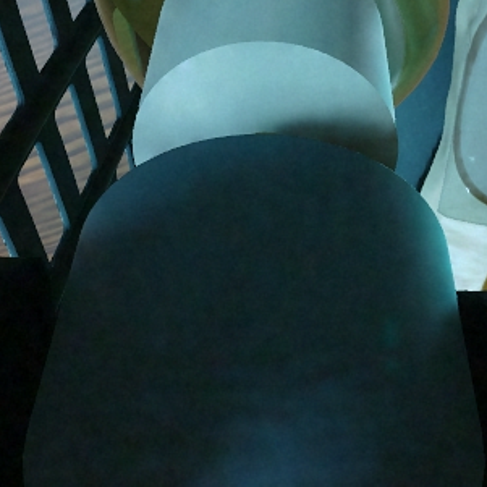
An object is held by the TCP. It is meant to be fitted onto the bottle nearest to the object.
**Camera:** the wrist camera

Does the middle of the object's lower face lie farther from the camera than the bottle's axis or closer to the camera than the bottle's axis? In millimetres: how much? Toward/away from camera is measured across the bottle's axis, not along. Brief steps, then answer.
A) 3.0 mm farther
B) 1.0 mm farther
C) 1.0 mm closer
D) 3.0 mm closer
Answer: Leading end at (265, 276), bottle at (267, 162)
Gap along the axis ≈ 13.0 mm
Pushed straight on, it lands at (268, 184)
Its miss has a component of 22.1 px farther from the camera
Scale that way ≈ 7.25 px/mm
Offset = 22.1 / 7.25 = 3.0 mm
Answer: A
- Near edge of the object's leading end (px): (270, 132)
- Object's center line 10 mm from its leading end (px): (262, 367)
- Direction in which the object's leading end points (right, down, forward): [-0.03, -0.64, 0.76]
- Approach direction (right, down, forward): [-0.04, -0.64, 0.77]
